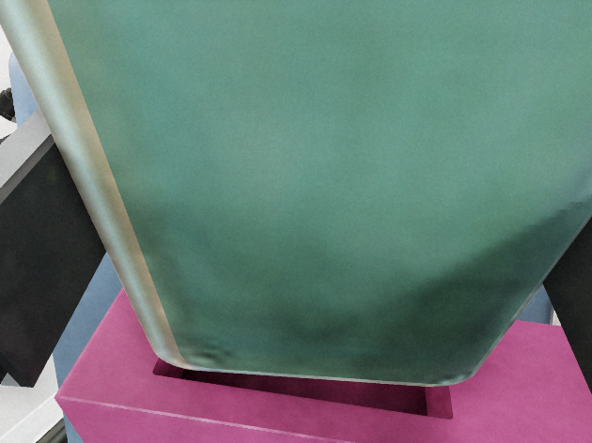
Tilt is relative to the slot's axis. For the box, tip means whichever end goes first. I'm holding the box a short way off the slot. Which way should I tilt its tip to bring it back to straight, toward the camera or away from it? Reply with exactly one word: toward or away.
toward
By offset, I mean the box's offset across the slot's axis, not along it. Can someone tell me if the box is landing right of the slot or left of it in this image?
It's landing right of it.
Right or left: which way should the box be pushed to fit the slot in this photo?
It should be pushed to the left.
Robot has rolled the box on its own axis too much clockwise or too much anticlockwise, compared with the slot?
anticlockwise
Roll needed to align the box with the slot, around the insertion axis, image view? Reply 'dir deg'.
cw 4.6
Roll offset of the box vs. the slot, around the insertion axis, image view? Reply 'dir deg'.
ccw 4.6
